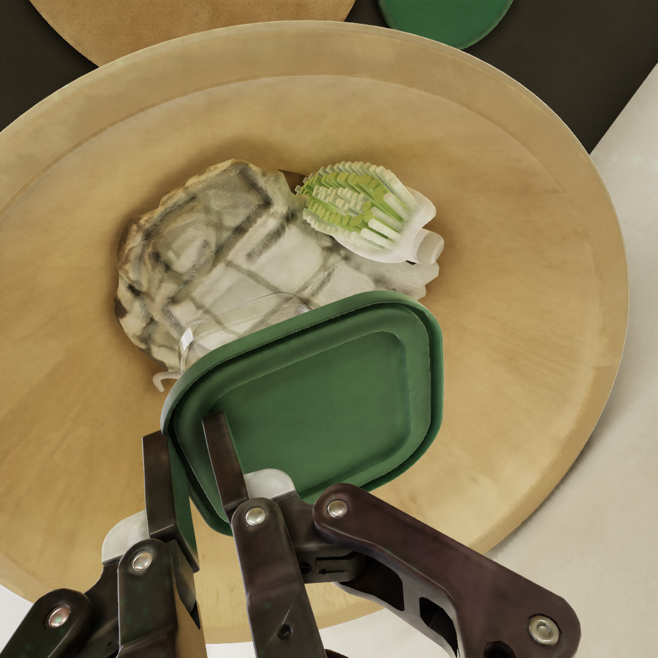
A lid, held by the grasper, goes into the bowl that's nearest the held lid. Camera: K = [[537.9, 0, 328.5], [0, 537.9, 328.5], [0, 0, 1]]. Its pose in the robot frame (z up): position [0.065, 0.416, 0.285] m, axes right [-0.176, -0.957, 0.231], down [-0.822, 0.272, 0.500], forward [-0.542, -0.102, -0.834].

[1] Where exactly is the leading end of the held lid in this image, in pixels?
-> (315, 419)
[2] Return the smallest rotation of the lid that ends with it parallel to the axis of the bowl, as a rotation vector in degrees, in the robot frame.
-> [-8, 8, 0]
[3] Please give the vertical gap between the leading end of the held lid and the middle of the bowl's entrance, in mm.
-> 36.7 mm
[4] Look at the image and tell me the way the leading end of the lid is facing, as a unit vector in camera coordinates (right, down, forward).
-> [-0.39, -0.57, 0.72]
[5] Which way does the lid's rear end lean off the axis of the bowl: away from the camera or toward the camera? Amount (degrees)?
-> away, 9°
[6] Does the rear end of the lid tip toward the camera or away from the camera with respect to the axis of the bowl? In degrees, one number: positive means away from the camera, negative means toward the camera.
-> 9
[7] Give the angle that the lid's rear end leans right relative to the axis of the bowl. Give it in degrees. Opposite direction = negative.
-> 8
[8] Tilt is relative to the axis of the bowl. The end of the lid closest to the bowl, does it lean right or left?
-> It leans left.
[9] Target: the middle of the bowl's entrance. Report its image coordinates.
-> (315, 421)
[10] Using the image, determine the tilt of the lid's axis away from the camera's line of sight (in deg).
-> 51°
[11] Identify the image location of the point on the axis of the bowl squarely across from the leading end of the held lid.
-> (335, 482)
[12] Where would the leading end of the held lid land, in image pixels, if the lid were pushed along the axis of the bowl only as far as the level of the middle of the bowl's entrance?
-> (296, 361)
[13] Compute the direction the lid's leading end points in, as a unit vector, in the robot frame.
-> [0.14, 0.14, -0.98]
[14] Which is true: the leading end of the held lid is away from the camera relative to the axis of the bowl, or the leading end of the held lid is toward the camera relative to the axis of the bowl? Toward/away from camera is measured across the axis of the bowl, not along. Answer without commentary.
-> toward
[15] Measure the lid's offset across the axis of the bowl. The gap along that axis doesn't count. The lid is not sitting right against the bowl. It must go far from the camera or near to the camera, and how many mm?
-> Far from the camera, by 33.7 mm.
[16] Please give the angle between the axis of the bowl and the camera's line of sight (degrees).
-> 42°
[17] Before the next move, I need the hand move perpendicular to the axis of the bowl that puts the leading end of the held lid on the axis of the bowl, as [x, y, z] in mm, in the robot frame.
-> [-33.7, -1.3, 0.0]
